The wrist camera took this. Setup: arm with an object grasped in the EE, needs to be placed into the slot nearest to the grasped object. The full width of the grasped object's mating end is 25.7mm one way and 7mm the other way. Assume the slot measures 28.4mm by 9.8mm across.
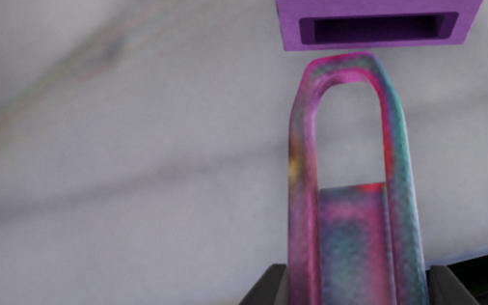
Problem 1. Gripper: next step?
Twist the object 15 degrees clockwise, as seen from its rear end. Shift the object 8.5 mm to the right and 11.5 mm toward the viewer. Then guide it straight in.
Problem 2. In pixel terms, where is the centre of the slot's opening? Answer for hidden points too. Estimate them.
(377, 29)
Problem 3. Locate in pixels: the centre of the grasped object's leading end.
(342, 59)
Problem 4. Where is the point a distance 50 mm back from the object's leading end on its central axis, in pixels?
(356, 281)
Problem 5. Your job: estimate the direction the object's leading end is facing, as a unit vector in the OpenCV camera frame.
[-0.05, -0.90, 0.43]
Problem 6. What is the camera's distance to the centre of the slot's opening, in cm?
11.7 cm
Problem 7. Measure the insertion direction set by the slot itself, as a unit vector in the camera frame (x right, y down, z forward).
[-0.05, -0.90, 0.44]
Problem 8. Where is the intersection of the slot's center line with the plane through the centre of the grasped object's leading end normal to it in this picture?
(377, 33)
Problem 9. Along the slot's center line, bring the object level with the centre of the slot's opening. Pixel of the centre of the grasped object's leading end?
(342, 55)
